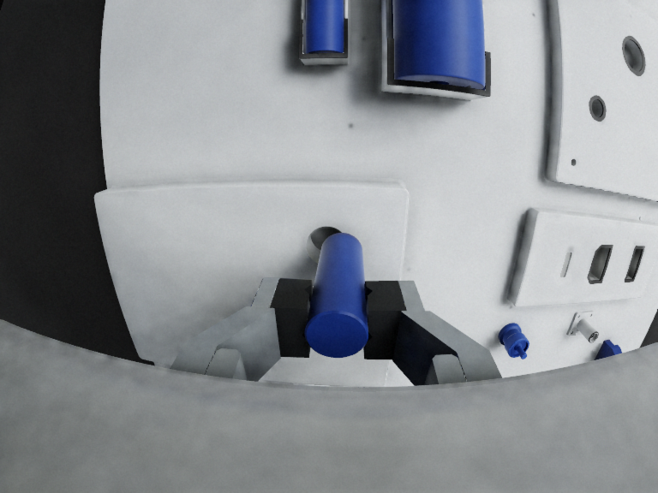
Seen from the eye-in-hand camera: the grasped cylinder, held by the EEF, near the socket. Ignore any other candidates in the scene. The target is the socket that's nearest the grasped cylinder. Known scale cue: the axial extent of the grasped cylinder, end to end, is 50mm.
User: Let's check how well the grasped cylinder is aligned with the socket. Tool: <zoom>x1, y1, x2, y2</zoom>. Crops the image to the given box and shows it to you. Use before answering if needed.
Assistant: <zoom>260, 230, 440, 410</zoom>
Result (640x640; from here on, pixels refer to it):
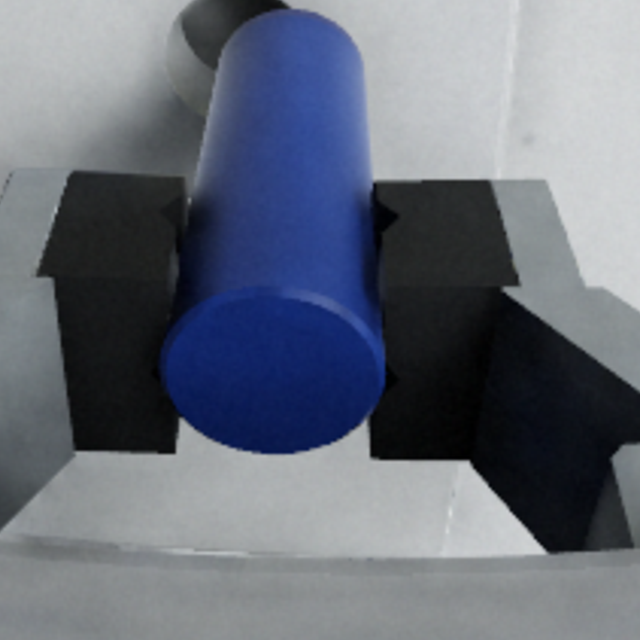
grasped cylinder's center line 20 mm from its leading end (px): (285, 168)
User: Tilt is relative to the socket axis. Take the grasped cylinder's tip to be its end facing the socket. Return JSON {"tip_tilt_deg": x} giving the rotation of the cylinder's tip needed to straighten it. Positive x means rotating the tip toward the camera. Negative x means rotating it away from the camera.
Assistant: {"tip_tilt_deg": -3}
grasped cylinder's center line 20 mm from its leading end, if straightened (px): (285, 156)
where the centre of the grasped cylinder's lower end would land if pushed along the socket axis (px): (292, 60)
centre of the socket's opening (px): (238, 57)
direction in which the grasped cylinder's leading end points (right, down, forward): [0.06, -0.42, 0.90]
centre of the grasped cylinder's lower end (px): (291, 75)
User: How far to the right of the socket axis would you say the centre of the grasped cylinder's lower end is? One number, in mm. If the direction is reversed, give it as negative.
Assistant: 6.2
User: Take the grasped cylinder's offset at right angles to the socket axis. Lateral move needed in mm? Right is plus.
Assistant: -6.2 mm
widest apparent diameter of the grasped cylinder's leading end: 147 px
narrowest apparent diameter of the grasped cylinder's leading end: 132 px
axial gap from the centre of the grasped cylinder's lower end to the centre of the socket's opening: 4.5 mm
